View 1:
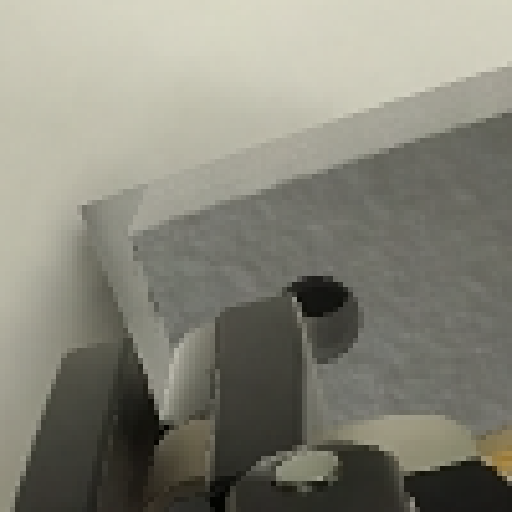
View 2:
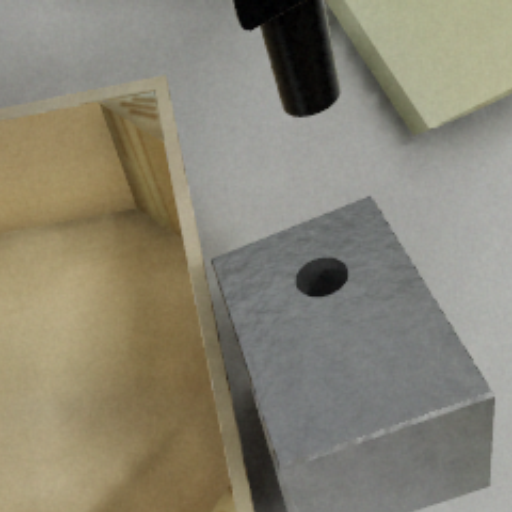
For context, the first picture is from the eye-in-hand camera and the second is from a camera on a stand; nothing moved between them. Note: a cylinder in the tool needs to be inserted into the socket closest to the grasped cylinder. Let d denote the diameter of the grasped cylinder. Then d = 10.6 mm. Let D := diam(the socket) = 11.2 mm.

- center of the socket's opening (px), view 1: [316, 320]
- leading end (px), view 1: [223, 369]
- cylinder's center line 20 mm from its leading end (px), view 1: [214, 436]
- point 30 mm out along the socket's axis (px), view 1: [320, 391]
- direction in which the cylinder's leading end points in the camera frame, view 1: [0.02, -0.36, 0.93]
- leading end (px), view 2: [311, 98]
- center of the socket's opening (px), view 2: [321, 276]
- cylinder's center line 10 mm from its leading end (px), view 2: [299, 46]
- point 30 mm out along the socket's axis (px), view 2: [293, 163]
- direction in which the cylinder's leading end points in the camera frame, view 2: [0.34, 0.55, 0.76]
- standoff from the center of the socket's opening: 35.3 mm
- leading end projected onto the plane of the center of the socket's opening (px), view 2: [340, 240]
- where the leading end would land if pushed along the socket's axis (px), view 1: [234, 288]

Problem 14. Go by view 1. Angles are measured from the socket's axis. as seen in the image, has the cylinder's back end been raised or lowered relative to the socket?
it's been lowered.

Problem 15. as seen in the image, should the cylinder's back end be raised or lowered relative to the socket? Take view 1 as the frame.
it should be raised.

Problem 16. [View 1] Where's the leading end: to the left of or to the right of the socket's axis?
left

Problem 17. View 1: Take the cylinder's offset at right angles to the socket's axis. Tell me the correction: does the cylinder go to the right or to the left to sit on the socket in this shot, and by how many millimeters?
To the right, 10.2 millimeters

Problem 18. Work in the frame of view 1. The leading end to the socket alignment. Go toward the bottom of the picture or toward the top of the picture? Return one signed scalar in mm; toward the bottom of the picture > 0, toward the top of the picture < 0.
+4.0

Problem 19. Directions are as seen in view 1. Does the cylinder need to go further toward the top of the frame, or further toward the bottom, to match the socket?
Further toward the bottom
